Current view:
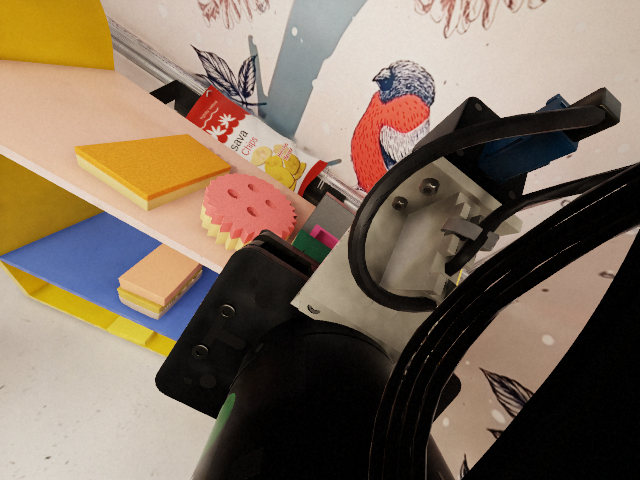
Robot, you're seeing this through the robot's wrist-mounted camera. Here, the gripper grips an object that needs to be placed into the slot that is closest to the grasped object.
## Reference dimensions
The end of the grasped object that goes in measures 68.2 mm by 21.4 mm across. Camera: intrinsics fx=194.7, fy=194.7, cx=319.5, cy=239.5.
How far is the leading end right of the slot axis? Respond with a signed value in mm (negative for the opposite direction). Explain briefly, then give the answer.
Leading end at [319, 250], slot at [338, 252]
Gap along the axis ≈ 1.6 mm
Pushed straight in, it lands at [319, 250]
Its miss has a component of 18.7 px left
Scale that way ≈ 0.81 px/mm
Offset = 18.7 / 0.81 = 23.1 mm
Final answer: -23.1

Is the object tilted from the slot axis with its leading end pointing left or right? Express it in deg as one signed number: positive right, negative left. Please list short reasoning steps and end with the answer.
Leading end at [319, 250]
30 mm back along its center line: [318, 260]
If it were straight, that would be at [317, 260]
The difference has a component of 1.3 px right
At about 0.92 px/mm, that's 1.3 / 0.92 = 1.4 mm
Its tail end leans asin(1.4 / 30) = 3° that way, so its leading end points left
Final answer: -3

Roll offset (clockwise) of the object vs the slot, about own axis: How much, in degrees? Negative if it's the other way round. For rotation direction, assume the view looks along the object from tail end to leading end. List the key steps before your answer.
Across its leading end, its midline runs from [296, 235] to [342, 265]
Matched to the slot, that would run from [296, 235] to [341, 265]
So it's rolled about 1° counterclockwise
Final answer: -1
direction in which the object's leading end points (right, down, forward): [0.05, -0.31, 0.95]
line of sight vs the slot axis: 21 degrees
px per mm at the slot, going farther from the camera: 0.8
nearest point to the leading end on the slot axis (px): [338, 253]
